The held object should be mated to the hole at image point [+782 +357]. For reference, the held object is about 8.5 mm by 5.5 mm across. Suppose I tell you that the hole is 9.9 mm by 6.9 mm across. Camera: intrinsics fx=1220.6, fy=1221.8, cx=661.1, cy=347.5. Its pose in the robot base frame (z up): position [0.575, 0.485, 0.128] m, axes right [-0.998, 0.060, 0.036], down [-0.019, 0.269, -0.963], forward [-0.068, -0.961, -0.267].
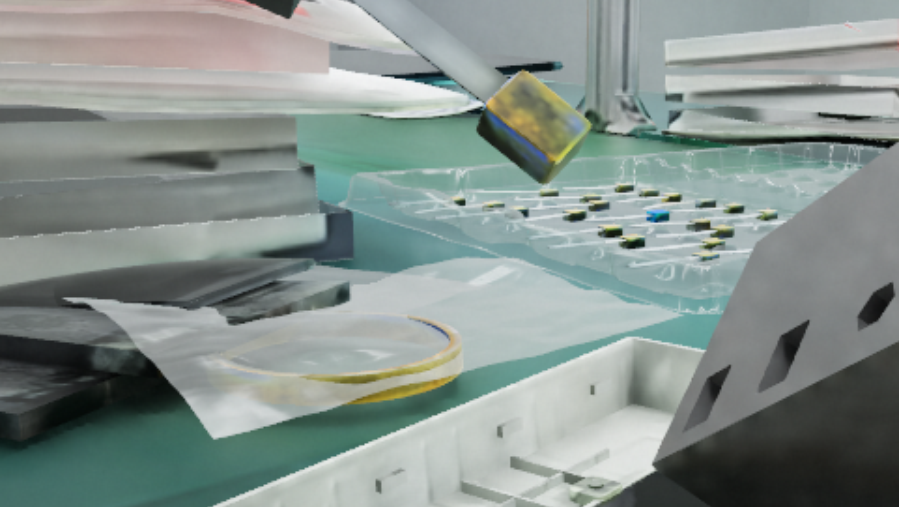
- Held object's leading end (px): (569, 156)
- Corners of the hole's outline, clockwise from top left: (780, 335), (811, 318), (785, 379), (754, 395)
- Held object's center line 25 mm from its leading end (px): (413, 30)
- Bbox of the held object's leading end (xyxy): [544, 124, 595, 187]
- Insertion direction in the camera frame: [0.79, 0.56, 0.25]
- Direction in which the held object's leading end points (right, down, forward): [0.78, 0.63, 0.02]
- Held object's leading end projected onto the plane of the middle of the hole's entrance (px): (786, 317)
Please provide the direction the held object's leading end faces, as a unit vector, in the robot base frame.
[-0.79, 0.20, -0.58]
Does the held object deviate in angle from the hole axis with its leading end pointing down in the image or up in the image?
Down
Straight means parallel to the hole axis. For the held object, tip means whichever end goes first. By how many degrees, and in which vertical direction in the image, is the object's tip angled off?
3° down
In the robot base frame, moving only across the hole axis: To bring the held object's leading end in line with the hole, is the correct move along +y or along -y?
+y
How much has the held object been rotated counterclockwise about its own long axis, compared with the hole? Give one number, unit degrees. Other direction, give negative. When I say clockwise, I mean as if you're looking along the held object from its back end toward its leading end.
-1
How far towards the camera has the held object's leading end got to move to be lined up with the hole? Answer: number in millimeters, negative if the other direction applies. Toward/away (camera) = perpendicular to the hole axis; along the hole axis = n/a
8
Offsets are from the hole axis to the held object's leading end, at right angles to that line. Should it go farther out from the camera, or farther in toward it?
Farther in toward the camera, 8 mm.
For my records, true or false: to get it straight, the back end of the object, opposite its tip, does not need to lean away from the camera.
True
